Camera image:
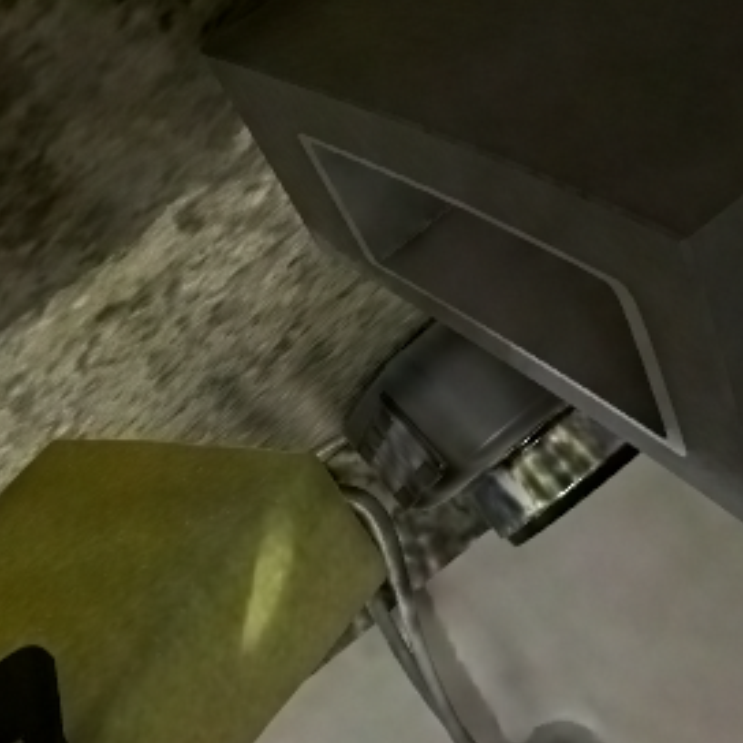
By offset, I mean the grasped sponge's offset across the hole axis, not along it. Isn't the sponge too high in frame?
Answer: No
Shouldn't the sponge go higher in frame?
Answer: Yes
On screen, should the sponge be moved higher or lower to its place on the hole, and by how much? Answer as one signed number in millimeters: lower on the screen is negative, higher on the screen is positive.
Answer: +1 mm
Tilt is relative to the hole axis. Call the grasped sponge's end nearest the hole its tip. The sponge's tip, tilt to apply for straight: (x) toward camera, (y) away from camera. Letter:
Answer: x
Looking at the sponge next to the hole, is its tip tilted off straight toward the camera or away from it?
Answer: Its tip is tilted off away from the camera.
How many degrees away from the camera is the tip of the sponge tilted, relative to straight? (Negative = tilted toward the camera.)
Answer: 21°
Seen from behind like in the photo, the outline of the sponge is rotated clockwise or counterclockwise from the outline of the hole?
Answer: counterclockwise
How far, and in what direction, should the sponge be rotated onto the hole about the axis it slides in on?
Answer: 10 degrees clockwise
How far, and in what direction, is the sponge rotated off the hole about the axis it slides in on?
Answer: 10 degrees counterclockwise
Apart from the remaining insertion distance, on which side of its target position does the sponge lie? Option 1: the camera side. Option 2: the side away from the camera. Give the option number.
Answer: 2
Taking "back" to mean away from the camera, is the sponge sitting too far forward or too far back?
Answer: too far back
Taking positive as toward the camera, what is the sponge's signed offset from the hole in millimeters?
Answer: -24 mm
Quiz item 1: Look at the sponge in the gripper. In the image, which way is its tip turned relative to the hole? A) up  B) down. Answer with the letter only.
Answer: A
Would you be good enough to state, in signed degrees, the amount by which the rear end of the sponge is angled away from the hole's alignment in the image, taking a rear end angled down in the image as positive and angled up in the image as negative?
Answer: +8°
